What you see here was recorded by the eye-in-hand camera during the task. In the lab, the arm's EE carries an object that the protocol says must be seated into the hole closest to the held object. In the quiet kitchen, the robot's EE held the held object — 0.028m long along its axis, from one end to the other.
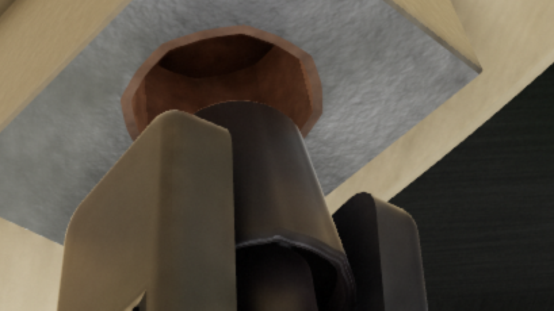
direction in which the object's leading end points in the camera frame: [-0.14, -0.55, 0.83]
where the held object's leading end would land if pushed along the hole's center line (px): (229, 125)
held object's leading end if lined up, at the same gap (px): (229, 137)
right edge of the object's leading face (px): (305, 144)

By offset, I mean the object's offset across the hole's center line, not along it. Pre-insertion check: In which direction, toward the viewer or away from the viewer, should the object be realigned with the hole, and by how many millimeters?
Toward the viewer, 3 mm
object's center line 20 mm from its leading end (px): (257, 288)
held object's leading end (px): (234, 156)
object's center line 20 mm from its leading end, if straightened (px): (258, 304)

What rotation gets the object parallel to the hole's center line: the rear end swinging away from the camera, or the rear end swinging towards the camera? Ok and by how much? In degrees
away, 7 deg
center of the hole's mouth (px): (224, 106)
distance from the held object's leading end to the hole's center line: 3 mm
